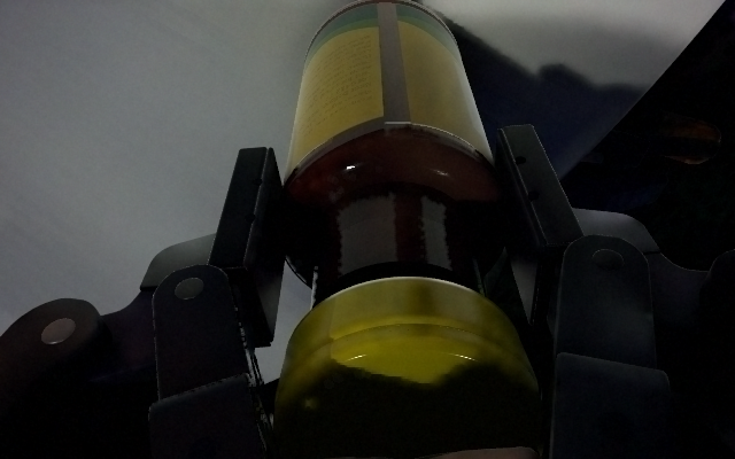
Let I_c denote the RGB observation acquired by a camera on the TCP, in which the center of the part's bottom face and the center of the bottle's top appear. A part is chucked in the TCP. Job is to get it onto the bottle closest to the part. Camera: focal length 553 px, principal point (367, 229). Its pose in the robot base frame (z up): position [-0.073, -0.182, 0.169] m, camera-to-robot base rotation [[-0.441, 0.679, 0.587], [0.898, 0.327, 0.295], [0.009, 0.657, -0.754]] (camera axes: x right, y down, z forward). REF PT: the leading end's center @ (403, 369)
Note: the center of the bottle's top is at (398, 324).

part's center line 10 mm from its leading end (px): (406, 419)
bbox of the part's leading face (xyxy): [285, 276, 522, 442]
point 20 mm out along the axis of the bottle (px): (405, 426)
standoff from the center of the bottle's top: 10 mm
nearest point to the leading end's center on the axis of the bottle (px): (401, 371)
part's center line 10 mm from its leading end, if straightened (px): (406, 424)
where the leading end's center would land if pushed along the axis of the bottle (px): (400, 322)
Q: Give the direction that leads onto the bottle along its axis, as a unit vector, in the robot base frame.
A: [0.00, 0.00, -1.00]
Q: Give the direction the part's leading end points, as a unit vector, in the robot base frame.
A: [0.11, 0.06, -0.99]
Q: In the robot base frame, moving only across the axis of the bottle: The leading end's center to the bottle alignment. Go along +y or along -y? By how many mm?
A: 0 mm
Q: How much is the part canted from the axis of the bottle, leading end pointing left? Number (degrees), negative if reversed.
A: 0
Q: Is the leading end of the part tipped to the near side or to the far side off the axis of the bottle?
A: far side
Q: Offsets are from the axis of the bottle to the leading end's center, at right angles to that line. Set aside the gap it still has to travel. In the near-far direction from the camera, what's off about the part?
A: It's too near the camera.
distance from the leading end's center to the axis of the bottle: 1 mm
